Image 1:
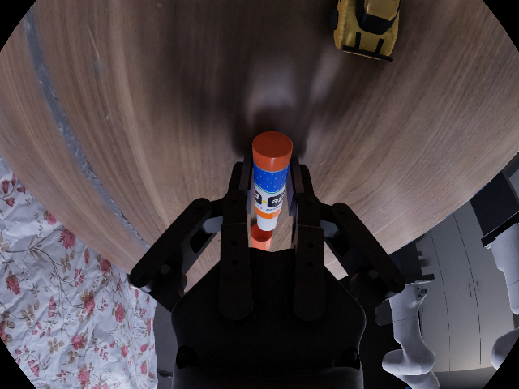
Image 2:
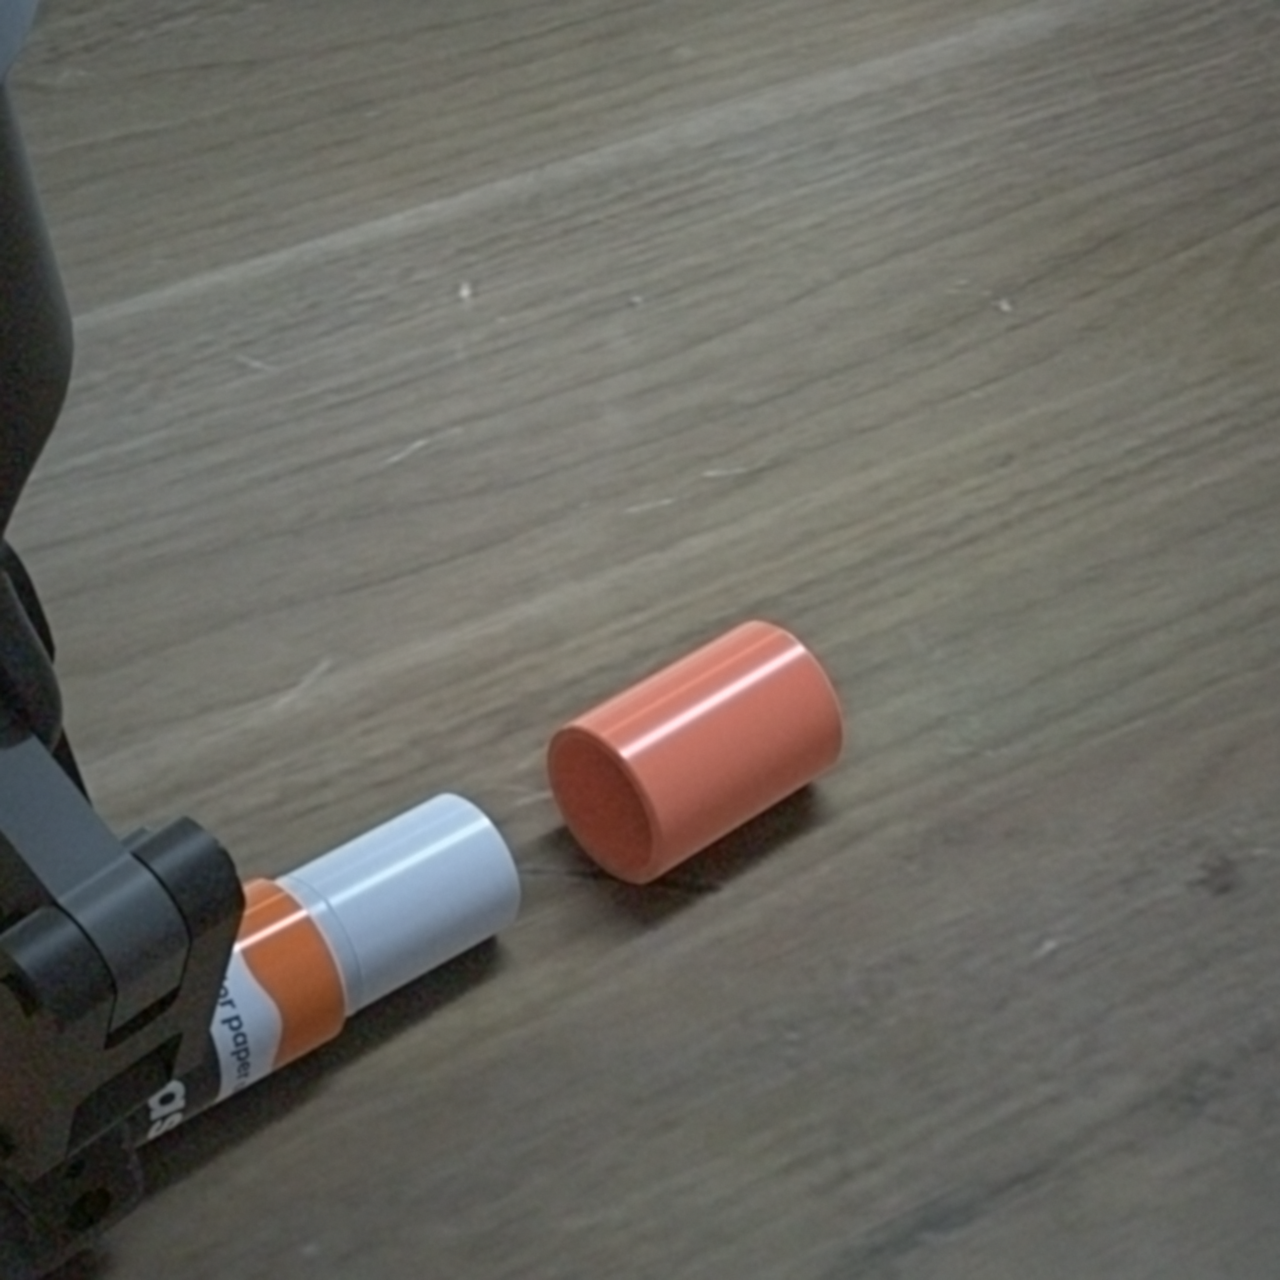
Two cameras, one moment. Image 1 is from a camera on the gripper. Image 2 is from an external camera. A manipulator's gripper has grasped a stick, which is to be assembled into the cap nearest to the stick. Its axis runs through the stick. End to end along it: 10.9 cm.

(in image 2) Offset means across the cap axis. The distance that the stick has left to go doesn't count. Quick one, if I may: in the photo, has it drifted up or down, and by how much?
Up, 3 mm
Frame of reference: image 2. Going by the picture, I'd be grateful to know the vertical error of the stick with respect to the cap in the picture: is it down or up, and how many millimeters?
Up, 3 mm
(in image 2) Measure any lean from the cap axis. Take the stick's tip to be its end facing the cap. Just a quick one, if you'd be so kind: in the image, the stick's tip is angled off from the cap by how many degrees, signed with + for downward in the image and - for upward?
+2°
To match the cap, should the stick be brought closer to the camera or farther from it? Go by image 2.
Closer
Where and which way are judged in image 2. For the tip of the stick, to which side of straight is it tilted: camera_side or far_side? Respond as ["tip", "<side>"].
["tip", "far_side"]
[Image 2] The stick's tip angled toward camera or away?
away
